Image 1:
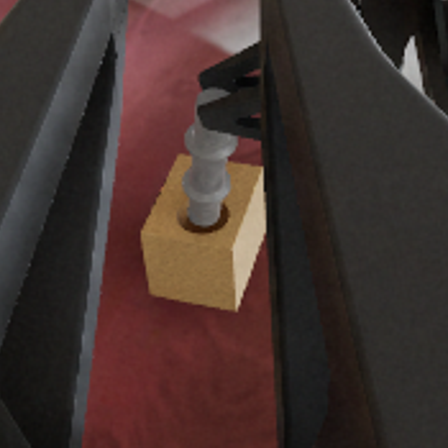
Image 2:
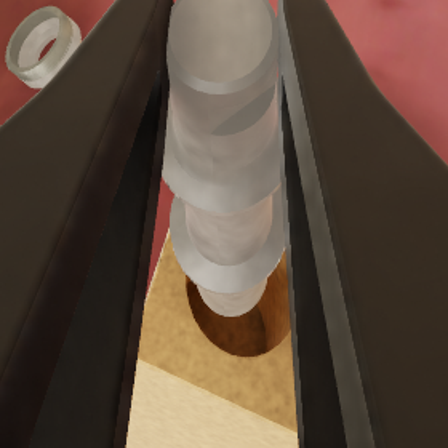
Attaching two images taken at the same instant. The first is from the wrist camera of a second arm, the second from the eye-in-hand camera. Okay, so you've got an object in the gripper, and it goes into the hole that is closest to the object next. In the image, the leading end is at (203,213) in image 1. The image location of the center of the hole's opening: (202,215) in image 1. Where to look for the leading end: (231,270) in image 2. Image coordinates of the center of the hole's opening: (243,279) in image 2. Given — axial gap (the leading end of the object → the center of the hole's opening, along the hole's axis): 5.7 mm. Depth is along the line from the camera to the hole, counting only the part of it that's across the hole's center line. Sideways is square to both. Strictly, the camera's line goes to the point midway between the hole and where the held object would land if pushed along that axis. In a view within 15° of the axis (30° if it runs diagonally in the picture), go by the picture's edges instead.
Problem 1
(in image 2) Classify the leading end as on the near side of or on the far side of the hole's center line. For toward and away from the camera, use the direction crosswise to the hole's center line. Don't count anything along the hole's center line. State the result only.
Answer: near side
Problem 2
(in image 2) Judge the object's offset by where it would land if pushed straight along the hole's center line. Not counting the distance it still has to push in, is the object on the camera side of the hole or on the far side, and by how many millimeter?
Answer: On the camera side, 3 mm.
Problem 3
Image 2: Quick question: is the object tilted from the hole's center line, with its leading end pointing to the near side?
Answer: no
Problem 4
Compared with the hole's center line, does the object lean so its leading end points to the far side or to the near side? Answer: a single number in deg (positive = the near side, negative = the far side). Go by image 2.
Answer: -11.4
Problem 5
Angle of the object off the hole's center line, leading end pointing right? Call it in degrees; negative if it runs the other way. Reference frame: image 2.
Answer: 7.9
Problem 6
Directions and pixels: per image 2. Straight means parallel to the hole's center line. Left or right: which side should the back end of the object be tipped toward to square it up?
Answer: Right
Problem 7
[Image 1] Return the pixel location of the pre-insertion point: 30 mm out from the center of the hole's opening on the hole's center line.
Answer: (199,177)
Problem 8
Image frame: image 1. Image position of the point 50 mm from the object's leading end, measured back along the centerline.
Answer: (208,165)
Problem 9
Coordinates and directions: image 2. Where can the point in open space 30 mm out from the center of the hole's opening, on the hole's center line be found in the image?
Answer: (274,217)
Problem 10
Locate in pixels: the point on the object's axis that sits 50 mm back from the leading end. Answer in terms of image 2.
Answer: (228,183)
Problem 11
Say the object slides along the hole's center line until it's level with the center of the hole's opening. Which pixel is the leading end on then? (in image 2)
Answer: (226,281)
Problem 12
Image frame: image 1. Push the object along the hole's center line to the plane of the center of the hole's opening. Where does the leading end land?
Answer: (204,220)
